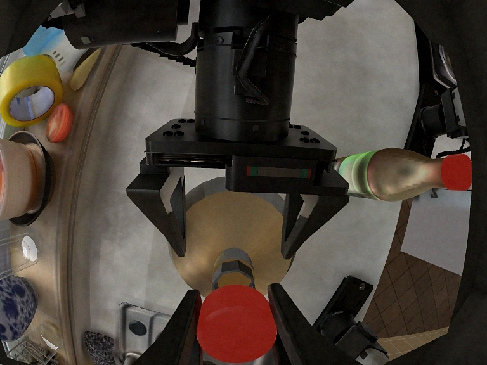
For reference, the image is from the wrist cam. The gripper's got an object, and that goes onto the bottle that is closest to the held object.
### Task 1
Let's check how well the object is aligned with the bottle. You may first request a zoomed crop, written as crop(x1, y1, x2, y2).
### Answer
crop(170, 245, 290, 365)
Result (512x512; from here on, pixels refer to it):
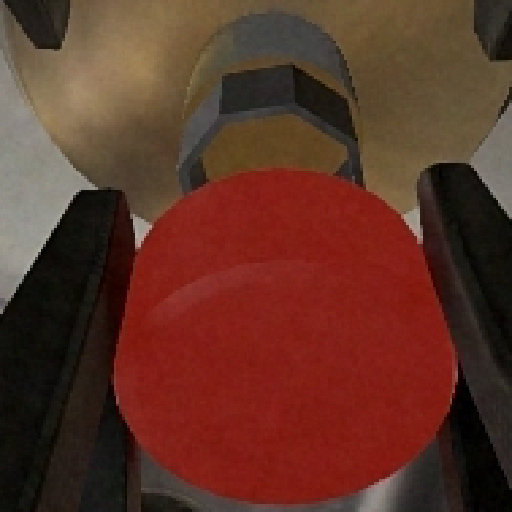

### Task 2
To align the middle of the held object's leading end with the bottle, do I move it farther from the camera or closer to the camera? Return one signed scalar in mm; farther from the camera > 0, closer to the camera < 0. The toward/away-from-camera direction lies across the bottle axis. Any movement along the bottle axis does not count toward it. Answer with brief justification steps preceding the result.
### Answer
Leading end at x=279, y=287, bottle at x=273, y=190
Gap along the axis ≈ 29.3 mm
Pushed straight on, it lands at x=274, y=173
Its miss has a component of 16.1 px closer to the camera
Scale that way ≈ 6.4 px/mm
Offset = 16.1 / 6.4 = 2.5 mm
So: 2.5

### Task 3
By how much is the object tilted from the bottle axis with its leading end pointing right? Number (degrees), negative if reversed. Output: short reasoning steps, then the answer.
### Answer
Leading end at x=279, y=287
20 mm back along its center line: x=287, y=398
If it were straight, that would be at x=284, y=397
The difference has a component of 2.0 px right
At about 11.09 px/mm, that's 2.0 / 11.09 = 0.2 mm
Its tail end leans asin(0.2 / 20) = 1° that way, so its leading end points left
So: -1

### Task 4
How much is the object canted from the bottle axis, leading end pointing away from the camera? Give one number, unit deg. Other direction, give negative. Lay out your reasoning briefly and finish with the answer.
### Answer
Leading end at x=279, y=287
20 mm back along its center line: x=287, y=398
If it were straight, that would be at x=284, y=397
The difference has a component of 1.1 px farther from the camera
At about 8.0 px/mm, that's 1.1 / 8.0 = 0.1 mm
Its tail end leans asin(0.1 / 20) = 0° that way
So: 0

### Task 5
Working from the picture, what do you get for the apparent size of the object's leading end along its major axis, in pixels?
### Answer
290 px

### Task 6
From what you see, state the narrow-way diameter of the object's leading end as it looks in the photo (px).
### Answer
232 px

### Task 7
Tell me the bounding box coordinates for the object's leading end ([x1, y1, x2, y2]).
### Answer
[134, 162, 424, 394]

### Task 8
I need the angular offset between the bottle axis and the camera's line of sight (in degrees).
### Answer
27 degrees
